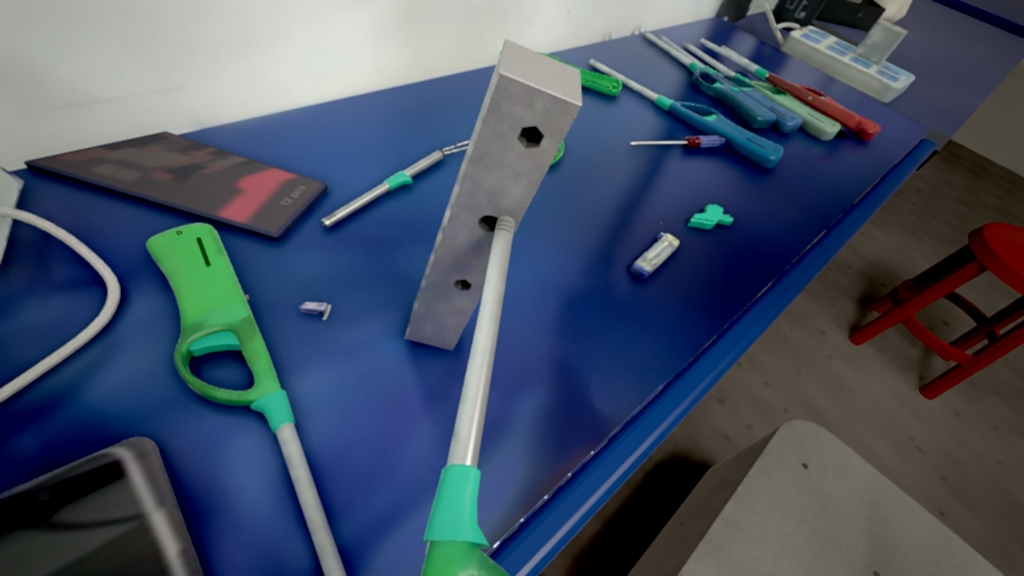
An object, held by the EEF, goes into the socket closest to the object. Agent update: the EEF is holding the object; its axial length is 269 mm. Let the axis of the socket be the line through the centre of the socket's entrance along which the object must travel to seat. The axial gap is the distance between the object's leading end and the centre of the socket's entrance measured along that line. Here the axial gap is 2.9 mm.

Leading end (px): (506, 220)
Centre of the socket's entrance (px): (491, 223)
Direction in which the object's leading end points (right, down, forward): [0.09, -0.78, 0.62]
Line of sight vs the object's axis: 43.1°
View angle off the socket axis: 42.4°
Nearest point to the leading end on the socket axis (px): (490, 228)
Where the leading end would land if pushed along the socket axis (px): (506, 215)

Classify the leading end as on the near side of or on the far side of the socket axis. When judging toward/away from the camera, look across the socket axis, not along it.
Near side

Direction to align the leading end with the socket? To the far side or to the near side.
Far side

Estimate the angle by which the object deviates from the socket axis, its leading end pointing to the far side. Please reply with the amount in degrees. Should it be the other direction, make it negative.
-1.4

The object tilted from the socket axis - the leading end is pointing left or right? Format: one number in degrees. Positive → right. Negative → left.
0.9

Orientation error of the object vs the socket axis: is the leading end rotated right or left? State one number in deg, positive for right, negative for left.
0.9
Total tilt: 1.7°
